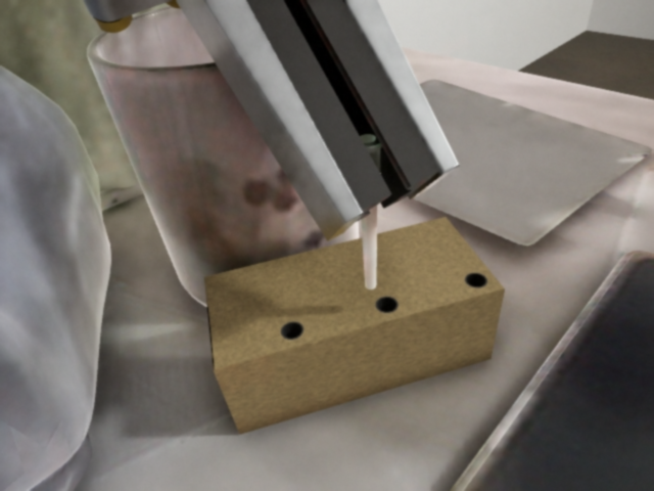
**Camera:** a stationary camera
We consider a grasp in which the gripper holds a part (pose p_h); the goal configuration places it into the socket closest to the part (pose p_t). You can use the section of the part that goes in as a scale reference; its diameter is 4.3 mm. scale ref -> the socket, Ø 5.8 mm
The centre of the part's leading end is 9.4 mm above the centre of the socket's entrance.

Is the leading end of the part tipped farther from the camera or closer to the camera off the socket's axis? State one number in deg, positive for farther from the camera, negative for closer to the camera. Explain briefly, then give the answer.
Leading end at (370, 285)
30 mm back along its center line: (367, 203)
If it were straight, that would be at (366, 200)
The difference has a component of 2.5 px closer to the camera
At about 2.28 px/mm, that's 2.5 / 2.28 = 1.1 mm
Its top leans asin(1.1 / 30) = 2° that way, so its leading end points farther from the camera
Answer: 2
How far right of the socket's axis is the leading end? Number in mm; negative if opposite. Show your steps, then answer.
Leading end at (370, 285), socket at (386, 304)
Gap along the axis ≈ 9.4 mm
Pushed straight in, it lands at (371, 307)
Its miss has a component of 15.0 px left
Scale that way ≈ 3.29 px/mm
Offset = 15.0 / 3.29 = 4.6 mm
Answer: -4.6
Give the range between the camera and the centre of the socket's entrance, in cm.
14.8 cm
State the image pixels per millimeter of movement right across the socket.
3.3
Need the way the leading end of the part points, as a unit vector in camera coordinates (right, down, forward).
[0.09, 0.74, 0.66]
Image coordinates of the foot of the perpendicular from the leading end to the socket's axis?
(386, 282)
